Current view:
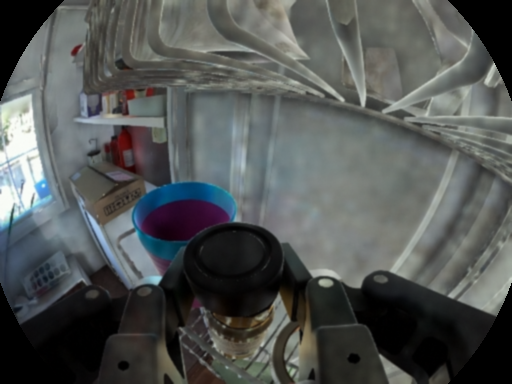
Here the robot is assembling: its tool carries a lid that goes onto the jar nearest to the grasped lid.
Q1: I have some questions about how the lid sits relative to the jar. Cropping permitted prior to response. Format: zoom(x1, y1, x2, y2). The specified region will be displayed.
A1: zoom(160, 190, 310, 340)
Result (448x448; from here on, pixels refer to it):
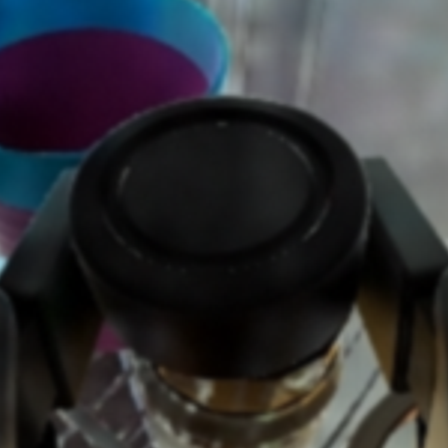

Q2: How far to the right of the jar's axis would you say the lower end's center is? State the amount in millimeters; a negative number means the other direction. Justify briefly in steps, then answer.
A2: Lower end at [226, 263], jar at [244, 284]
Gap along the axis ≈ 7.0 mm
Pushed straight on, it lands at [225, 286]
Its miss has a component of 18.6 px left
Scale that way ≈ 5.81 px/mm
Offset = 18.6 / 5.81 = 3.2 mm
Final answer: -3.2

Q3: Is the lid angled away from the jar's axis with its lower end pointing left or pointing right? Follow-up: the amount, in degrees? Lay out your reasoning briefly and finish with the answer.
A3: Lower end at [226, 263]
10 mm back along its center line: [221, 224]
If it were straight, that would be at [228, 227]
The difference has a component of 7.8 px left
At about 6.63 px/mm, that's 7.8 / 6.63 = 1.2 mm
Its tail end leans asin(1.2 / 10) = 7° that way, so its lower end points right
Final answer: Right, 7°

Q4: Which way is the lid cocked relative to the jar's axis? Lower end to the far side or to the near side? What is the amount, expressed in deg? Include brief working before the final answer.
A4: If it were straight, the lid would be seen about 35° from end-on
It's seen about 38° from end-on
Its tail end leans 38 - 35 = 3° to the far side, so its lower end points to the near side
Final answer: Near side, 3°

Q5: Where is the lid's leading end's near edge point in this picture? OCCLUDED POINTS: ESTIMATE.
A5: [215, 381]

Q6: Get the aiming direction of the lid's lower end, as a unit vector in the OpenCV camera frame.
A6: [0.01, 0.90, 0.44]

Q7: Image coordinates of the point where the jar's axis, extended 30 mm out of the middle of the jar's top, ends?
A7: [256, 166]

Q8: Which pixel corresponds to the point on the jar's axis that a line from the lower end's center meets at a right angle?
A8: [246, 262]
